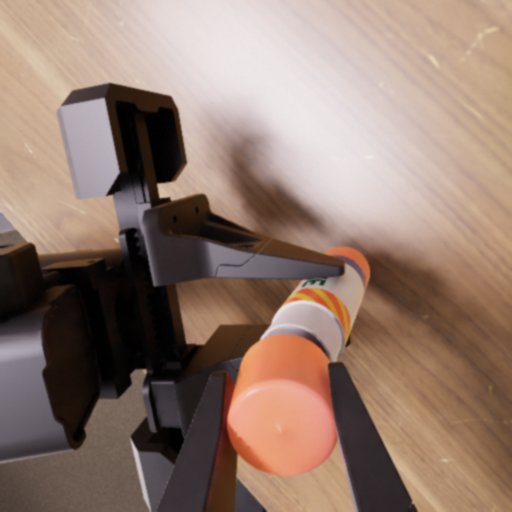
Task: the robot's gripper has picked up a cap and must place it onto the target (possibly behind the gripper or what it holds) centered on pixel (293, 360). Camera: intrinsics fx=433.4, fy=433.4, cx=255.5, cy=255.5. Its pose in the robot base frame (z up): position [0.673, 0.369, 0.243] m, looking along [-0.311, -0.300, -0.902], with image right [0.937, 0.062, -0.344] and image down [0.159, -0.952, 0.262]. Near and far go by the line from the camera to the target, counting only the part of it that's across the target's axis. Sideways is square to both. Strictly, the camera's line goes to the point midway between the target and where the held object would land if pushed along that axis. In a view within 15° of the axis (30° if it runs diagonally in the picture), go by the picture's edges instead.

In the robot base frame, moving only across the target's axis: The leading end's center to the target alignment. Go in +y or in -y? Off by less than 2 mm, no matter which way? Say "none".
none
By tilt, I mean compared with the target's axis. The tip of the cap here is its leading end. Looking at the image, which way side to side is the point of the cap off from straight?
Left
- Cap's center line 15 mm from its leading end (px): (283, 407)
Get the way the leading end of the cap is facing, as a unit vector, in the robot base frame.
[-0.24, -0.03, -0.97]
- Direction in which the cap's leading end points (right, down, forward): [0.10, -0.26, 0.96]
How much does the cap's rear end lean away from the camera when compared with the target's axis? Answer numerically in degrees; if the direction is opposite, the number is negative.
-7
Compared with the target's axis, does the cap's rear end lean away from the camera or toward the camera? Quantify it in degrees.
7° toward
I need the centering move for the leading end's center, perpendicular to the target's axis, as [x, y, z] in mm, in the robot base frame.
[-0.5, 0.0, 0.0]
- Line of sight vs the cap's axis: 31°
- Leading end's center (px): (285, 376)
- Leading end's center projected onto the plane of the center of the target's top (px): (294, 360)
